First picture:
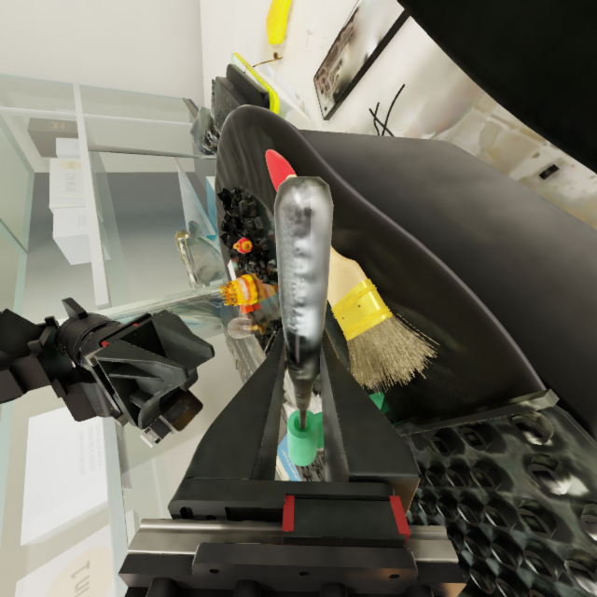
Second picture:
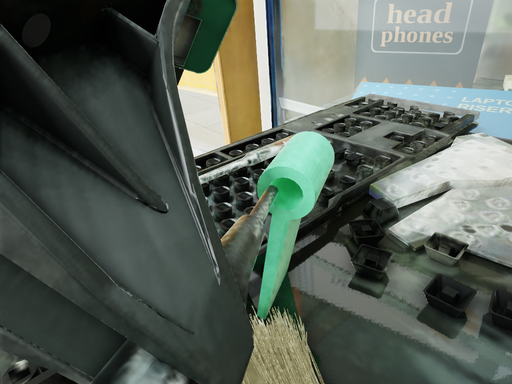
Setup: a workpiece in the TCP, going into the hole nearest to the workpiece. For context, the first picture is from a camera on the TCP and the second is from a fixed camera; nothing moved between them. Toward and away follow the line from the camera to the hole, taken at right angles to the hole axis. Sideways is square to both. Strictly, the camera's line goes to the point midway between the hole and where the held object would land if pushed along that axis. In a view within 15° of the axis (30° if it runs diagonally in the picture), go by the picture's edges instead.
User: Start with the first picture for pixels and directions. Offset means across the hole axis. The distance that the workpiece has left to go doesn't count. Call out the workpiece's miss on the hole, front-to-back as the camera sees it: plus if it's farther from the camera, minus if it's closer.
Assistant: -4.5 mm

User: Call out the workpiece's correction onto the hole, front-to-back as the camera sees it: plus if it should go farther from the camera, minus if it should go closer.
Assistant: +4.5 mm

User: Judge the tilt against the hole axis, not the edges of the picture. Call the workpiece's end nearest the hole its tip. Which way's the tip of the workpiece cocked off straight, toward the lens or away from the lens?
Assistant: Toward

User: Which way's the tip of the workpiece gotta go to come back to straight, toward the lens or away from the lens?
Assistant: Away

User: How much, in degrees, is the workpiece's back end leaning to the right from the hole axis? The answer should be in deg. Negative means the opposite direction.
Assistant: -1

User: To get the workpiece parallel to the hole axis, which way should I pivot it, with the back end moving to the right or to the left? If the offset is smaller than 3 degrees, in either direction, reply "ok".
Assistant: ok

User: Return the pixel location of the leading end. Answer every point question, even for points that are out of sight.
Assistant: (302, 426)

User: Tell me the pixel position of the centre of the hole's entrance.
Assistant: (302, 423)

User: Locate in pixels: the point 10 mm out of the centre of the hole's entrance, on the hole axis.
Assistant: (302, 414)

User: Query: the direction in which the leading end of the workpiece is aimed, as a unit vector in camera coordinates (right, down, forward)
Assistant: [0.01, 0.89, 0.46]

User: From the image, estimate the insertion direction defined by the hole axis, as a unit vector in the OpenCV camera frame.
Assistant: [0.00, 0.87, 0.50]

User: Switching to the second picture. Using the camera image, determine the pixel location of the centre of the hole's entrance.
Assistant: (285, 194)

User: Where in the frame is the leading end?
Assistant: (272, 190)

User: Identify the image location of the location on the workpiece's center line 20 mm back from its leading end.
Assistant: (254, 221)

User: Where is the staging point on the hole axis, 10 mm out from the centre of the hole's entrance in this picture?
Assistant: (276, 208)

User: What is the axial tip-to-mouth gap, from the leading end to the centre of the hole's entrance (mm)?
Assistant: 2.9

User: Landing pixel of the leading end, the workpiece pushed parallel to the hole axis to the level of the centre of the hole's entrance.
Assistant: (275, 186)

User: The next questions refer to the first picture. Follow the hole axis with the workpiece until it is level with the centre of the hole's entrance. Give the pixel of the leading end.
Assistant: (302, 429)

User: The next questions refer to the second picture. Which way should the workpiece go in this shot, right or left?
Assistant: It should go right.

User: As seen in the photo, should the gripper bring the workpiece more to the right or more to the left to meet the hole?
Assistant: It should bring it more to the right.
